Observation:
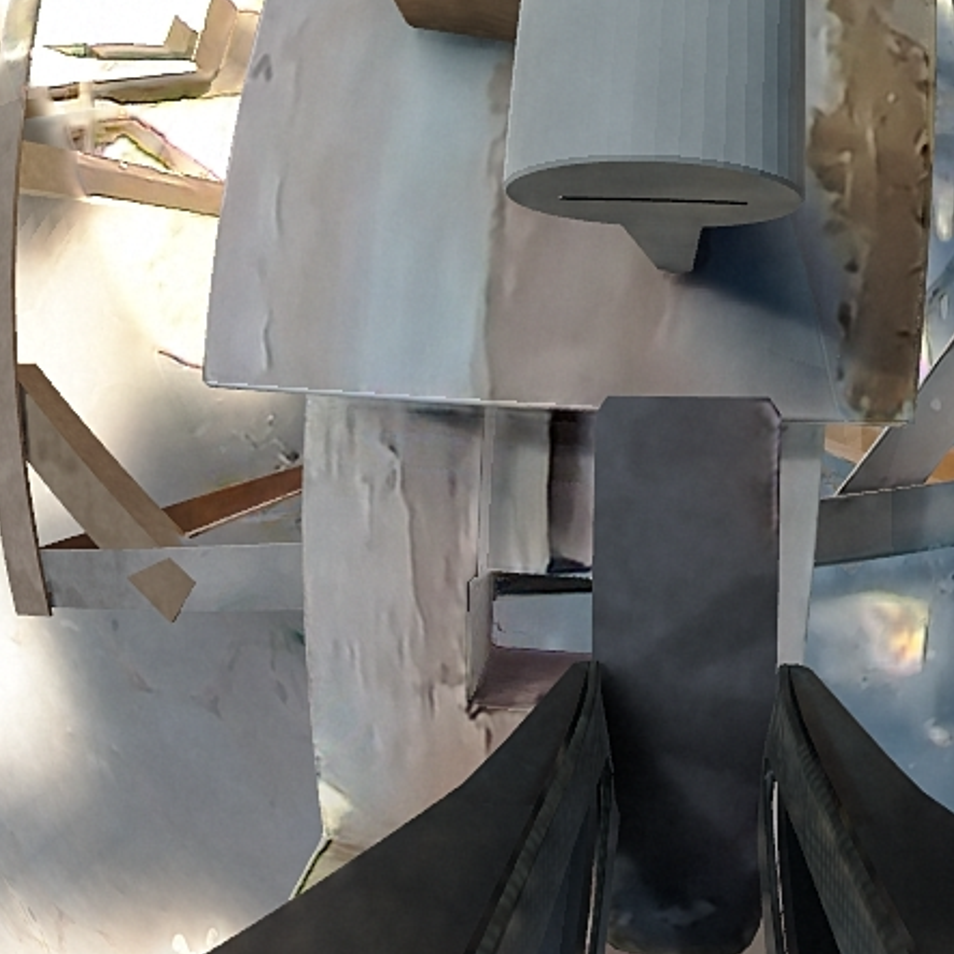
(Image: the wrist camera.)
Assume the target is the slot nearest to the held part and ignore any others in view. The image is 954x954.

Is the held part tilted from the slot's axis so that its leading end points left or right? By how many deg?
left, 1 deg
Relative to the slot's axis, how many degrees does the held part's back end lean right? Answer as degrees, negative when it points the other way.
1
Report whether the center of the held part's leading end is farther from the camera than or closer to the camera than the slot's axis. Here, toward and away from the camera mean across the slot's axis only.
closer
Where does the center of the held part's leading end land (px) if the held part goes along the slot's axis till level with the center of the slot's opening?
(696, 192)
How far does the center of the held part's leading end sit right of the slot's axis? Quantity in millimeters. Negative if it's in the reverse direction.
5.3
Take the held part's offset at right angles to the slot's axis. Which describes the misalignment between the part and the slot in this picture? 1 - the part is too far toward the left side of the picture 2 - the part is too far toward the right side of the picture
2
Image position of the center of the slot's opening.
(653, 200)
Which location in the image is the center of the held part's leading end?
(689, 395)
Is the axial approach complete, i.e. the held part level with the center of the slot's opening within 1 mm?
no
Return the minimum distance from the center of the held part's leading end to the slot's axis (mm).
7.3 mm
